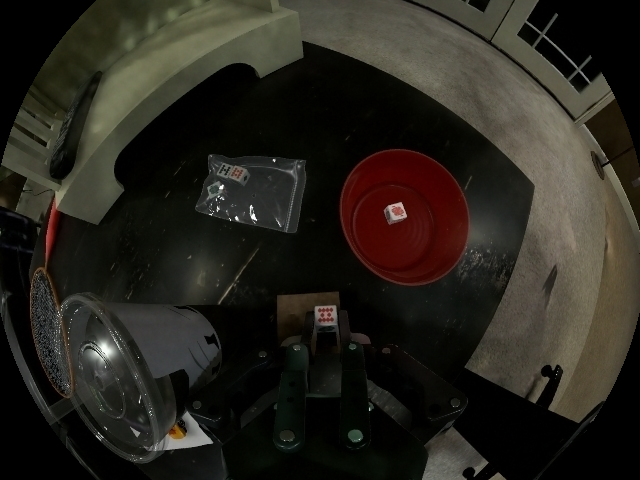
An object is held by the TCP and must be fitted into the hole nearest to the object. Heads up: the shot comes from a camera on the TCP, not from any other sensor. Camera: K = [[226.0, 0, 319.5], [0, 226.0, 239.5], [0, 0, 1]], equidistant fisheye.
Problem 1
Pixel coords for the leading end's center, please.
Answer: (326, 323)
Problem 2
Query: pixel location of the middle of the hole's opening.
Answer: (325, 335)
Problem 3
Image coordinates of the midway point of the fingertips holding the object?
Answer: (326, 321)
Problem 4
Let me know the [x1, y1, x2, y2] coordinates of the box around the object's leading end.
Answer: [315, 313, 337, 333]
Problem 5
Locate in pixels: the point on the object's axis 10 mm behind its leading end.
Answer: (326, 318)
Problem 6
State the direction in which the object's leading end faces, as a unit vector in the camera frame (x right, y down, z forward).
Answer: [0.04, 0.67, 0.74]
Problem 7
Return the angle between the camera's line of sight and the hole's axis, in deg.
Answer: 4
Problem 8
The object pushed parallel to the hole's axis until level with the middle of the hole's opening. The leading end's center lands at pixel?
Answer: (326, 323)
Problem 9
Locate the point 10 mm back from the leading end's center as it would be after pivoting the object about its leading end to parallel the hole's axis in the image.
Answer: (326, 321)
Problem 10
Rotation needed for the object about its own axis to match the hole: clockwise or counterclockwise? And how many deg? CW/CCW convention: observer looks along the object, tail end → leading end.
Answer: 1 deg counterclockwise
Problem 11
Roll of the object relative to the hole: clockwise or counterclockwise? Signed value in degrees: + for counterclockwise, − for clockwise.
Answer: -1
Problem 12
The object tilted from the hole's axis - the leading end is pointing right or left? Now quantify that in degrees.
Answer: 0 deg
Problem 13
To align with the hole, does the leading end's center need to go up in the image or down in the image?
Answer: Down
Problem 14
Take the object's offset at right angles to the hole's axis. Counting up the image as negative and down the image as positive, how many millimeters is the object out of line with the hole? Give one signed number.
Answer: -9.9 mm
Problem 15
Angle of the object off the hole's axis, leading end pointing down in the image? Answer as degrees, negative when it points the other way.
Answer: +14
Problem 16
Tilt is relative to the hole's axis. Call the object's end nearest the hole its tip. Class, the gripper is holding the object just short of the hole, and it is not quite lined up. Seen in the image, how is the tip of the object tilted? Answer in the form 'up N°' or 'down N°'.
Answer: down 14°
